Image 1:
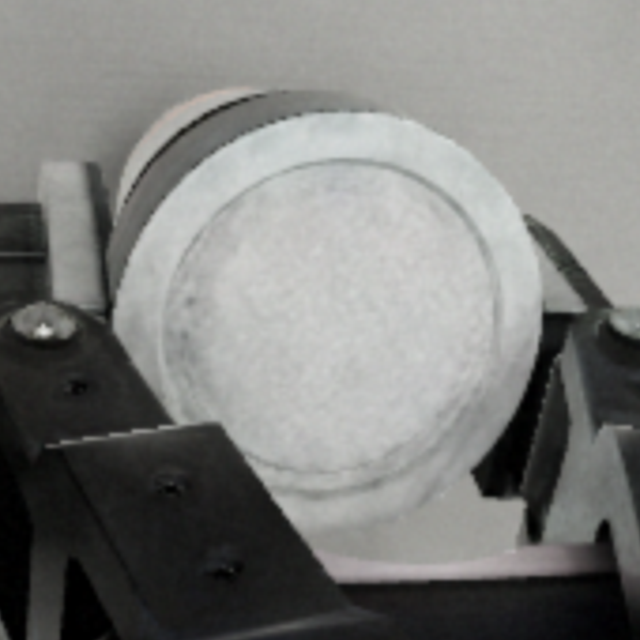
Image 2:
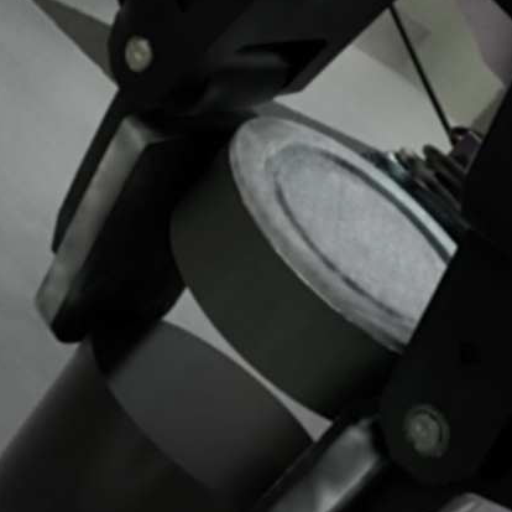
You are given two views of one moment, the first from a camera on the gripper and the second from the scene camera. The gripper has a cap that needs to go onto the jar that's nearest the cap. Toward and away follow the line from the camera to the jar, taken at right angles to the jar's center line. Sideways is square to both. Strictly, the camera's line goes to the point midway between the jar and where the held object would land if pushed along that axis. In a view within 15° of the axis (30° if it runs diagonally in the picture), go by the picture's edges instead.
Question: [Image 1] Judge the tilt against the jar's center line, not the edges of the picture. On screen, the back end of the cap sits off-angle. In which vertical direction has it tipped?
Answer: Down
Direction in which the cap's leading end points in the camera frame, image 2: [-0.54, 0.62, 0.57]
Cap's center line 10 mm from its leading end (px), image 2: (356,251)
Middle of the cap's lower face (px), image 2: (304,307)
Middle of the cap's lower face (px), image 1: (304,295)
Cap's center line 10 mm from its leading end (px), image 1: (328,326)
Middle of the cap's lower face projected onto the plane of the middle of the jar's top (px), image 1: (286,272)
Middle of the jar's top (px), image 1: (290,274)

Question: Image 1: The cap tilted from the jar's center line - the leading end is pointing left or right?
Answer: Left

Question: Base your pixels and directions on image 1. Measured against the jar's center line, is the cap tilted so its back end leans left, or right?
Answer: Right
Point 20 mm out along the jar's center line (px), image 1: (312,301)
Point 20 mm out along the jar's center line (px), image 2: (316,297)
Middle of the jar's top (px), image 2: (219,412)

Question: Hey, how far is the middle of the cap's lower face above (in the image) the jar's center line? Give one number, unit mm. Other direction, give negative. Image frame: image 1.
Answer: 0
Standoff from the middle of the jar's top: 18 mm
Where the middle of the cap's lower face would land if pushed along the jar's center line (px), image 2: (218,410)

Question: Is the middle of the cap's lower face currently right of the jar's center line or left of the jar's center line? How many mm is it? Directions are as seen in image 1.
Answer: 1 mm left

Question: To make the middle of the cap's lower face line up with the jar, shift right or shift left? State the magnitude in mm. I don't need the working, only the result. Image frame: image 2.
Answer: 0 mm
